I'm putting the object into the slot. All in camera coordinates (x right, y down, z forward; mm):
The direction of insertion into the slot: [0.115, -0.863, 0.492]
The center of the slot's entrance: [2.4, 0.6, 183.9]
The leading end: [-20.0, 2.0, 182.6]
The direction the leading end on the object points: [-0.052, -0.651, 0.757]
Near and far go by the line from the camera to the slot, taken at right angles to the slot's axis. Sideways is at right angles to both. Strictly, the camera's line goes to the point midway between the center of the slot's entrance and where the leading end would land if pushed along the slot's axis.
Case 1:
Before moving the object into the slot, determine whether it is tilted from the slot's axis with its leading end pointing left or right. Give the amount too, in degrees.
Left, 7°
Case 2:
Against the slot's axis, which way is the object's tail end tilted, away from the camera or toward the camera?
Toward
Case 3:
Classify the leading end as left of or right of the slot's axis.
Left
